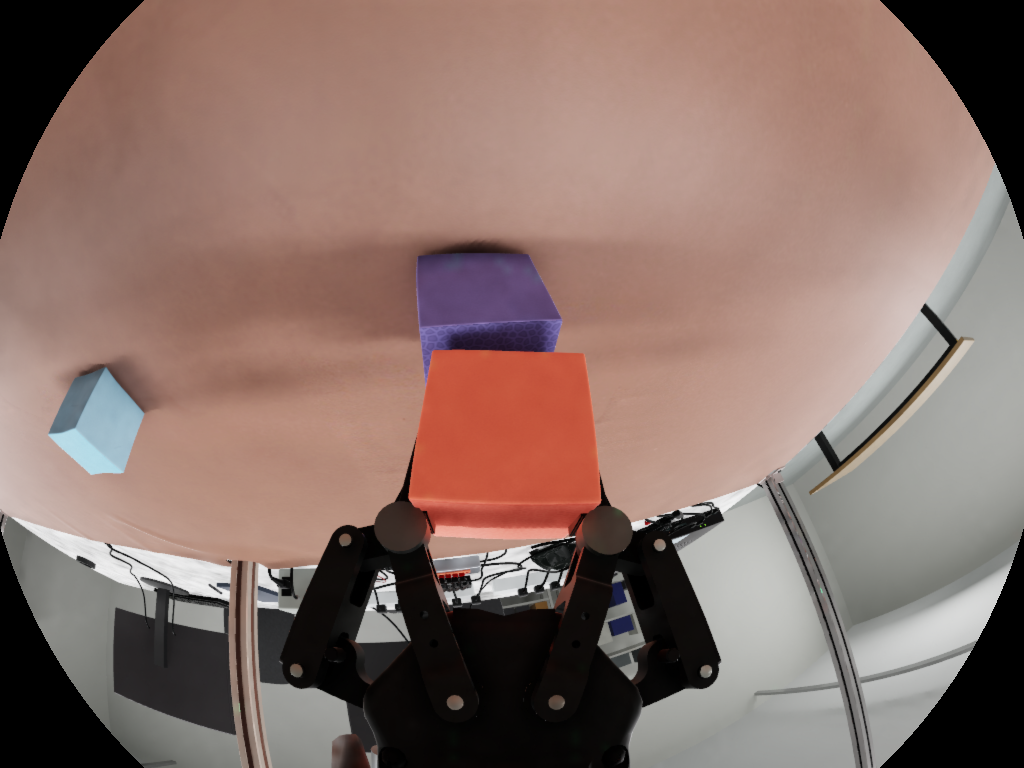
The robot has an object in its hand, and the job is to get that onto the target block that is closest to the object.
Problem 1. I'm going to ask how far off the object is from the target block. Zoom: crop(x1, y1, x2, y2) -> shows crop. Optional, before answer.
crop(320, 290, 650, 620)
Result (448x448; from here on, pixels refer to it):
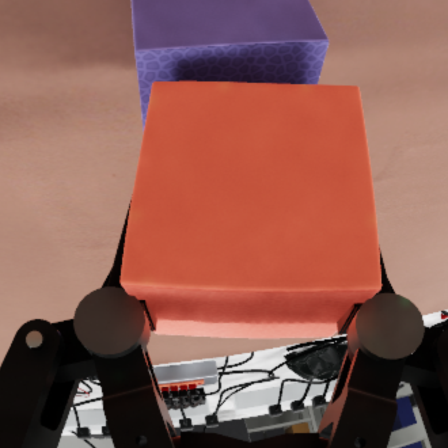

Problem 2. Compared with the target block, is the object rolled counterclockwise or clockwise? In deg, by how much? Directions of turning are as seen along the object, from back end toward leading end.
counterclockwise, 3 degrees

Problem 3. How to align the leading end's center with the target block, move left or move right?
left

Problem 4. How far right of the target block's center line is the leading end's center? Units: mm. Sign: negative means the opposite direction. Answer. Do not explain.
5

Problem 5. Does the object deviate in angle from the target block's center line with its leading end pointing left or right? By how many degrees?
right, 12 degrees

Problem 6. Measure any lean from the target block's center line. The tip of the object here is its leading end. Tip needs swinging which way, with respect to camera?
Away from the camera.

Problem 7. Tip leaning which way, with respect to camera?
Toward the camera.

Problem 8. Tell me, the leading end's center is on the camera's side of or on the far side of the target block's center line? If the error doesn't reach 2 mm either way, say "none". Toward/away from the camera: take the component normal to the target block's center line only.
far side

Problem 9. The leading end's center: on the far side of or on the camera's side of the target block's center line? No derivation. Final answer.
far side

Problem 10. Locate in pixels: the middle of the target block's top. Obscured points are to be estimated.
(229, 113)

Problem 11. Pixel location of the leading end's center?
(250, 139)

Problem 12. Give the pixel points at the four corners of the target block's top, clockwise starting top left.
(134, 50), (331, 40), (300, 159), (147, 174)

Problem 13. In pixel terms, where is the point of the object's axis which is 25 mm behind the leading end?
(249, 207)

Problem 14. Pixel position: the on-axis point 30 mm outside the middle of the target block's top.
(246, 185)

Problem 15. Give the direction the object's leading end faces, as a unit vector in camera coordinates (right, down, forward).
[0.00, -0.82, 0.57]

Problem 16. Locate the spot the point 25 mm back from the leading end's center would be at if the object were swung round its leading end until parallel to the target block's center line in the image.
(266, 201)

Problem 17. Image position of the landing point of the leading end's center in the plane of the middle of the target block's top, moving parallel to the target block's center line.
(245, 117)
